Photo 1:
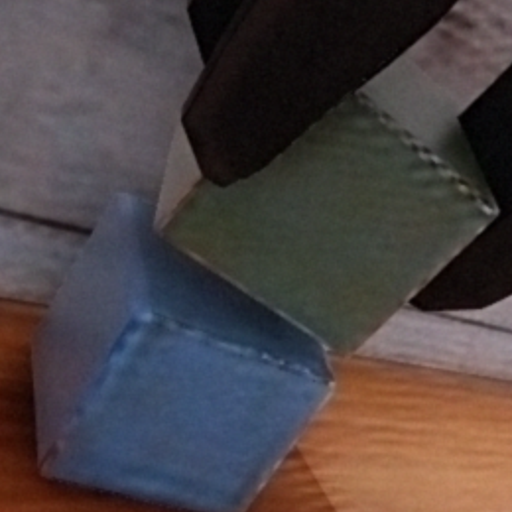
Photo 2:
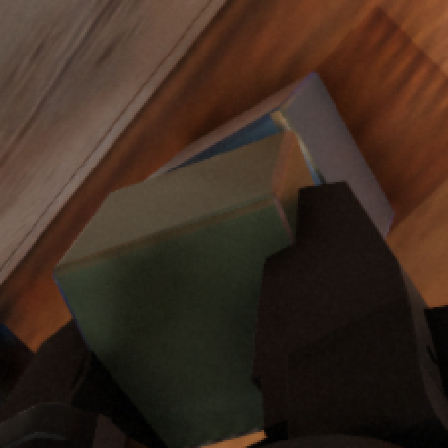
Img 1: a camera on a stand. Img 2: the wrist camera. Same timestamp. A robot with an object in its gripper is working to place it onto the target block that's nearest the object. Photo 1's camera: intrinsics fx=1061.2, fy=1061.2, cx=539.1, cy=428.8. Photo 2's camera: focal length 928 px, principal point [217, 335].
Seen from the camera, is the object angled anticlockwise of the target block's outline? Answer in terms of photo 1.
No
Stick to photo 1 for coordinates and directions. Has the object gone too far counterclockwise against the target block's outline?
No
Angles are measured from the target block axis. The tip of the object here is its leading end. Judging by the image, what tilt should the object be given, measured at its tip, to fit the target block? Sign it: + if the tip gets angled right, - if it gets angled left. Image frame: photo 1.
8.3°
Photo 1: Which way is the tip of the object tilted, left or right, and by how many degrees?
Left, 8.3 degrees
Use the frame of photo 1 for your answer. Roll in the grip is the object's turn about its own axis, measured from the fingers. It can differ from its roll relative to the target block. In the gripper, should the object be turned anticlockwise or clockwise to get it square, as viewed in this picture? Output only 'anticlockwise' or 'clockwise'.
anticlockwise
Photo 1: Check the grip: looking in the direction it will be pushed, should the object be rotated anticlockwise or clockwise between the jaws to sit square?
It should be rotated anticlockwise between the jaws.
